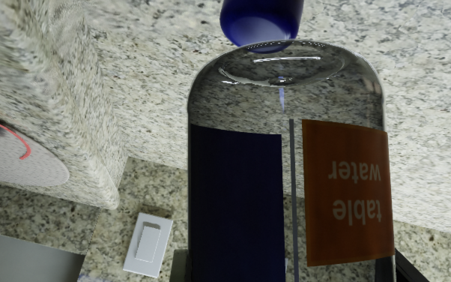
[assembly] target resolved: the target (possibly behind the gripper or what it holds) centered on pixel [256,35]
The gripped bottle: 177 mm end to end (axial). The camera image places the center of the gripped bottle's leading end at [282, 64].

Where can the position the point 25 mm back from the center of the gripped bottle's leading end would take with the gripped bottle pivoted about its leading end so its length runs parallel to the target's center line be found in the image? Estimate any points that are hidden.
[270, 125]

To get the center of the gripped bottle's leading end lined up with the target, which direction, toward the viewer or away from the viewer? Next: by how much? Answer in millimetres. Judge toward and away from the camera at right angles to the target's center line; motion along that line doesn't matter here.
2.0 mm away

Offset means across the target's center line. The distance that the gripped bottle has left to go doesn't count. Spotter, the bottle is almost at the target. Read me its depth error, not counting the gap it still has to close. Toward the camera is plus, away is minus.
+2.0 mm

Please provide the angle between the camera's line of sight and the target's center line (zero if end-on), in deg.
53

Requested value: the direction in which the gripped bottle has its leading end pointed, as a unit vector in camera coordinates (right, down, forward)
[-0.01, -0.99, 0.12]

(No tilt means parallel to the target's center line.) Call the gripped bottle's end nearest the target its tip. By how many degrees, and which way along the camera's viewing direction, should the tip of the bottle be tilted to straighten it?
15° away from the camera

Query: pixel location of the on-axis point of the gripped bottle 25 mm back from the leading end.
[284, 132]

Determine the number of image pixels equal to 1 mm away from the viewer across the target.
1.6

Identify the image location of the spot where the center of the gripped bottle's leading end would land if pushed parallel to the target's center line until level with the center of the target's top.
[287, 38]

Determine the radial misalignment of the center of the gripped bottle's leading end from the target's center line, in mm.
11.9
